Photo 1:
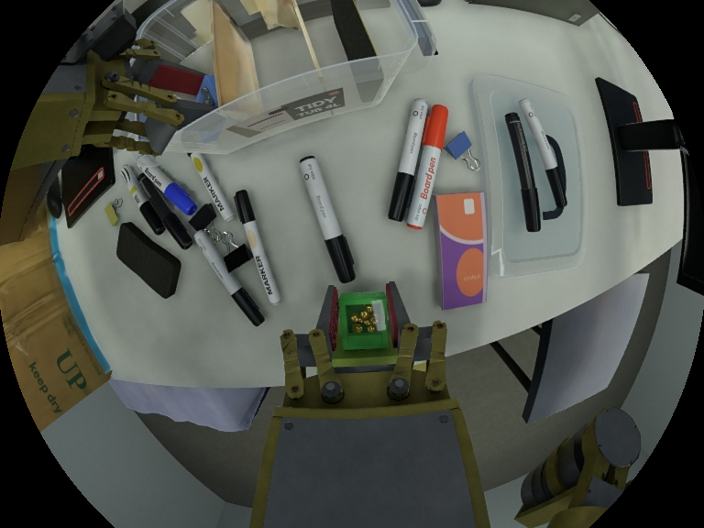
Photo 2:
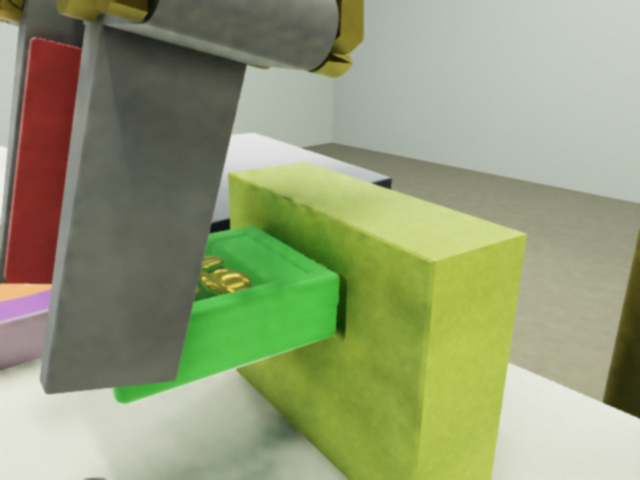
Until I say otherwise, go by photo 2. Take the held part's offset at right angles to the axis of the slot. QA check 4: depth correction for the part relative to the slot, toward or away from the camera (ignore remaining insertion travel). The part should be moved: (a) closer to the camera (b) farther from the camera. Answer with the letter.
b
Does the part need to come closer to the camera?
No.
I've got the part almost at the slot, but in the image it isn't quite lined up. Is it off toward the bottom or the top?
top
